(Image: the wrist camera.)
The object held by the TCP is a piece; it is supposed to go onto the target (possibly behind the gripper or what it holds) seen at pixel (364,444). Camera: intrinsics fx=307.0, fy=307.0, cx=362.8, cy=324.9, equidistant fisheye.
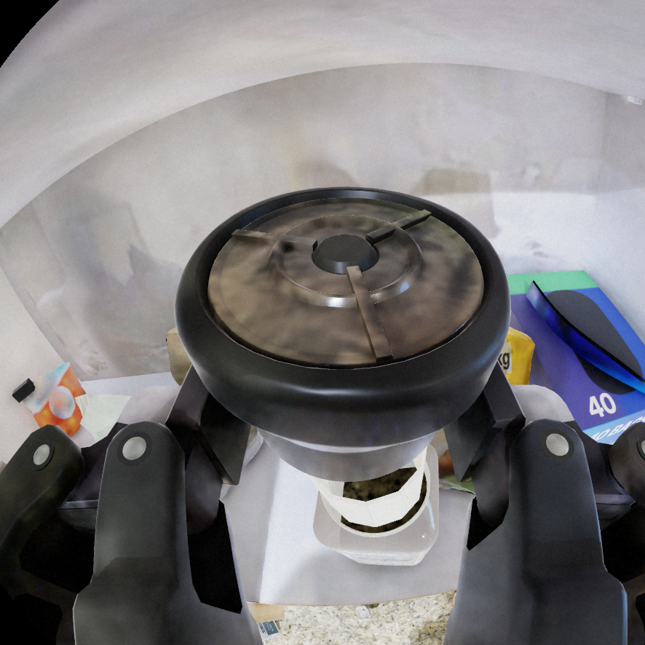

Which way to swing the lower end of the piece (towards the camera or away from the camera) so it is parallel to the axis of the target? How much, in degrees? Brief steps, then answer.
Lower end at (348, 386)
30 mm back along its center line: (345, 289)
If it were straight, that would be at (322, 280)
The difference has a component of 11.5 px towards the camera
At about 3.2 px/mm, that's 11.5 / 3.2 = 3.6 mm
Its top leans asin(3.6 / 30) = 7° that way, so its lower end points away from the camera
So: towards, 7 degrees
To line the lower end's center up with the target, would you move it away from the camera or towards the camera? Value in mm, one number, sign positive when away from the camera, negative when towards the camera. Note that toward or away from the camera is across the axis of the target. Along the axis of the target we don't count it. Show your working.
Lower end at (348, 386), target at (364, 444)
Gap along the axis ≈ 32.6 mm
Pushed straight on, it lands at (363, 445)
Its miss has a component of 1.1 px towards the camera
Scale that way ≈ 2.7 px/mm
Offset = 1.1 / 2.7 = 0.4 mm
So: 0.4
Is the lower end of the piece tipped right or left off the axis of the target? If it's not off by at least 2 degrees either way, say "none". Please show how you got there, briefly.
Lower end at (348, 386)
30 mm back along its center line: (345, 289)
If it were straight, that would be at (322, 280)
The difference has a component of 20.1 px right
At about 5.91 px/mm, that's 20.1 / 5.91 = 3.4 mm
Its top leans asin(3.4 / 30) = 7° that way, so its lower end points left
So: left
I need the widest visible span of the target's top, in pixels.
125 px
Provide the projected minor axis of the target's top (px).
109 px
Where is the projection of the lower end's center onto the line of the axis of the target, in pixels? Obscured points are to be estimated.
(348, 385)
